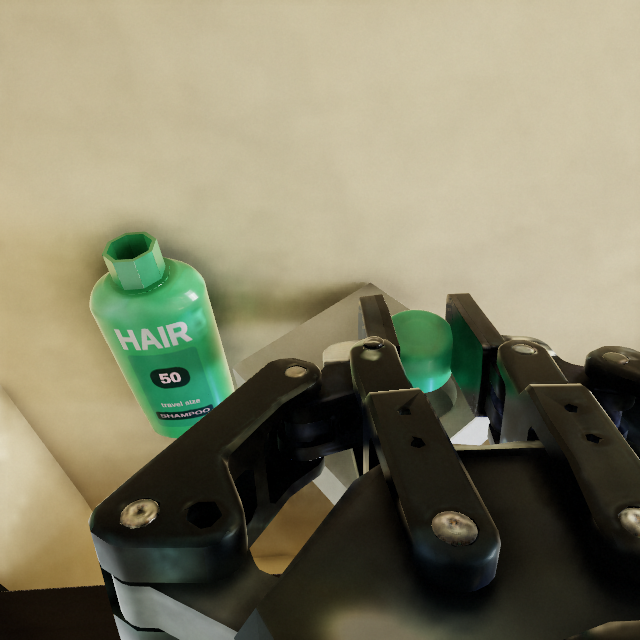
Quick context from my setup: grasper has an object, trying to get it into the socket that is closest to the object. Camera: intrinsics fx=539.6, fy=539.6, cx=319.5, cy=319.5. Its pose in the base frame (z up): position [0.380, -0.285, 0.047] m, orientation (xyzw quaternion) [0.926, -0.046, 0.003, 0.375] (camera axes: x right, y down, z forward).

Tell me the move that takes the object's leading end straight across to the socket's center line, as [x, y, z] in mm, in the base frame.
[0.9, 0.0, 4.6]
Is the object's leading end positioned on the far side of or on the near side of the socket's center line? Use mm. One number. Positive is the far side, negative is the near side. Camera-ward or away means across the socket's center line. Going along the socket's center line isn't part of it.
4.3
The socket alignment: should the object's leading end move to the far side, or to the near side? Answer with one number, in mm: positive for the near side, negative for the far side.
4.3
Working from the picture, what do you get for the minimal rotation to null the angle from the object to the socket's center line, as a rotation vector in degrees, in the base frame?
[1, 0, 0]
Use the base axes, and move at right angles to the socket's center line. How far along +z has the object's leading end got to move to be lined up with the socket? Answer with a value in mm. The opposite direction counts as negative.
4.6
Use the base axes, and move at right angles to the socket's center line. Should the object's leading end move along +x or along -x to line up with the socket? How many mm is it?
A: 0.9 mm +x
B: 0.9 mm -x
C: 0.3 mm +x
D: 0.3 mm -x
A
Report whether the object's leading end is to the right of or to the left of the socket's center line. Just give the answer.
Left
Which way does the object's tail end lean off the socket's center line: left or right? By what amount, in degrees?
0.1° left
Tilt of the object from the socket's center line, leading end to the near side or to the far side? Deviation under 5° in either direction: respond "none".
none
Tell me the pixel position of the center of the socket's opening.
[418, 390]
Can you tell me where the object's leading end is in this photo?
[414, 365]
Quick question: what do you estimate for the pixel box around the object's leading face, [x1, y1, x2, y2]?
[377, 340, 451, 394]
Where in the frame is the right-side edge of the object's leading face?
[451, 369]
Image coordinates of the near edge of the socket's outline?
[416, 421]
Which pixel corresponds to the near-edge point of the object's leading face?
[412, 394]
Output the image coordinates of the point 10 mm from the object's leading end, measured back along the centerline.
[416, 344]
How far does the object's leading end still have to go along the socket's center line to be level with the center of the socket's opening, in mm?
6.9 mm
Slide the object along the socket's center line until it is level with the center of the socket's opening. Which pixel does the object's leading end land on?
[413, 379]
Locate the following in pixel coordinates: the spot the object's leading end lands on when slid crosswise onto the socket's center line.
[419, 376]
